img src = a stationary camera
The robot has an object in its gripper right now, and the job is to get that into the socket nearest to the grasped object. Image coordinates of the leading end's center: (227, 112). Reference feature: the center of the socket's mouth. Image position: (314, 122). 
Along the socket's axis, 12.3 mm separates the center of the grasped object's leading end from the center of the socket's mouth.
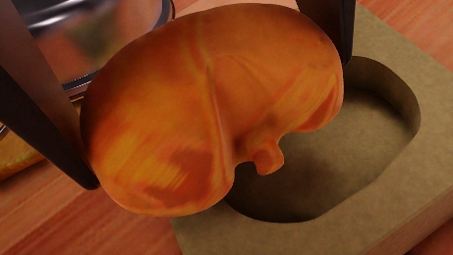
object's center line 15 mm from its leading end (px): (212, 70)
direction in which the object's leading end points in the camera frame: [0.08, 0.72, 0.69]
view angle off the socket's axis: 38.2°
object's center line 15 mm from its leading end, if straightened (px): (214, 71)
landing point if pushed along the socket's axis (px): (236, 139)
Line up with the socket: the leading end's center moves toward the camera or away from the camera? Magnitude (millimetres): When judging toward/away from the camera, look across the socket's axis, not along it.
away, 0.3 mm
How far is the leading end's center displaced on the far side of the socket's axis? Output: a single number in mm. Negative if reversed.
-0.3
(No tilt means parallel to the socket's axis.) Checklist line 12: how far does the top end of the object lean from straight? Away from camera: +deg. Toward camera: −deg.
2.1°
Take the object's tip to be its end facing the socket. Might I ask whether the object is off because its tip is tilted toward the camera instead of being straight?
Yes
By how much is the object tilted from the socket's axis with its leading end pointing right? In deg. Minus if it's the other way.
1.3
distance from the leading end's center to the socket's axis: 23.0 mm
